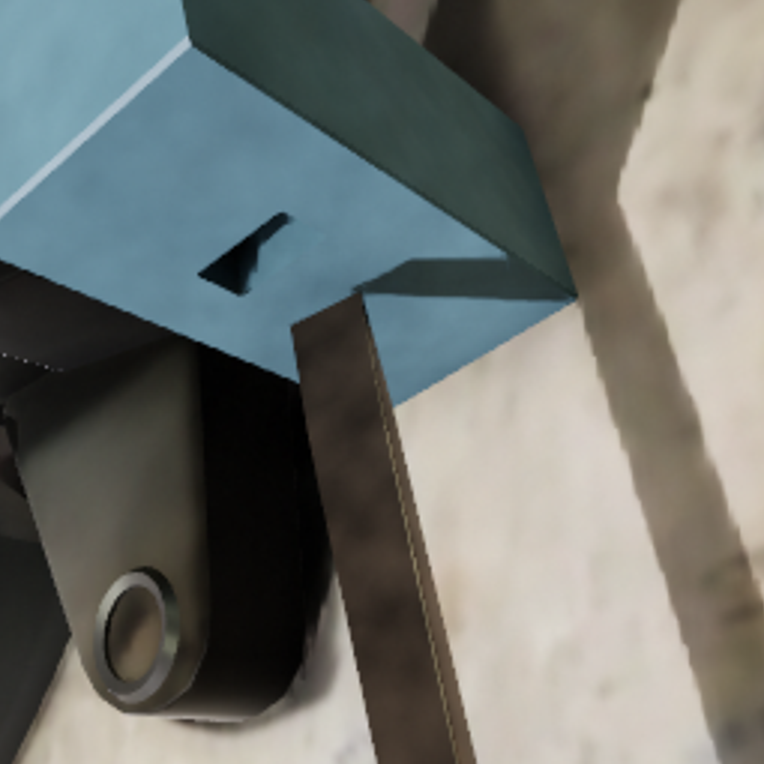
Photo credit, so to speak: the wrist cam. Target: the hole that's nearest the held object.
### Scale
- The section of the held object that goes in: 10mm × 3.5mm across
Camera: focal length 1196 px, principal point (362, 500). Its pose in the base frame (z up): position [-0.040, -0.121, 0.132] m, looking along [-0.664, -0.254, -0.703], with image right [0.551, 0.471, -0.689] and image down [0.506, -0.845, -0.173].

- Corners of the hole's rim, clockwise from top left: (195, 275), (281, 210), (327, 236), (242, 297)
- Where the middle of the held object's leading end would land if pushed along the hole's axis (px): (317, 273)
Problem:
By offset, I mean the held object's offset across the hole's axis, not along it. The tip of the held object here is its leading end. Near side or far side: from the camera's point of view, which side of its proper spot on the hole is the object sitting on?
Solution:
Far side
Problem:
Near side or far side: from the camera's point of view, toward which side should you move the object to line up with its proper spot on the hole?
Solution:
Near side
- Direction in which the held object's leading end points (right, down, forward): [-0.20, -0.89, 0.40]
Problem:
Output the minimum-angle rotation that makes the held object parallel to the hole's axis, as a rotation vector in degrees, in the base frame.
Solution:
[0, 0, 0]
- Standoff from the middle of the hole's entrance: 5 mm
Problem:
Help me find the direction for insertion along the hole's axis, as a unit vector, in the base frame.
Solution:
[-0.83, 0.55, 0.00]
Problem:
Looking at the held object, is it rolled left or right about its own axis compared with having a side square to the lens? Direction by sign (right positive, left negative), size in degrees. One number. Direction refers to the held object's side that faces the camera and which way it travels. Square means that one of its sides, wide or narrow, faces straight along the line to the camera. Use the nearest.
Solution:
-23.2
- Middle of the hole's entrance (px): (260, 255)
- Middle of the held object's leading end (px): (325, 309)
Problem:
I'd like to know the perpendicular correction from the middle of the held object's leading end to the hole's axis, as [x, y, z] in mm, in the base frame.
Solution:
[-0.5, -0.8, 8.5]
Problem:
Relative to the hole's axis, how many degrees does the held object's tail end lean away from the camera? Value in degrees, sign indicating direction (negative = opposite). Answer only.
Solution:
0.6
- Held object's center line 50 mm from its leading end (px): (414, 706)
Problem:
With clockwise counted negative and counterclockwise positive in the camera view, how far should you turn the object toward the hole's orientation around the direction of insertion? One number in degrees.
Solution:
+11.6°
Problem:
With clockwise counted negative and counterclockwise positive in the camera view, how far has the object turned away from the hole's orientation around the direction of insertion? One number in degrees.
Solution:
-11.6°
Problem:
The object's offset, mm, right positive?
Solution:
6 mm
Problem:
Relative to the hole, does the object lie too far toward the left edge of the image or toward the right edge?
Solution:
It lies too far toward the right edge.
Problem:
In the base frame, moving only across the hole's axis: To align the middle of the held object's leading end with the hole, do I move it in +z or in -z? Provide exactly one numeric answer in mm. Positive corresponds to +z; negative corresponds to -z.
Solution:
9
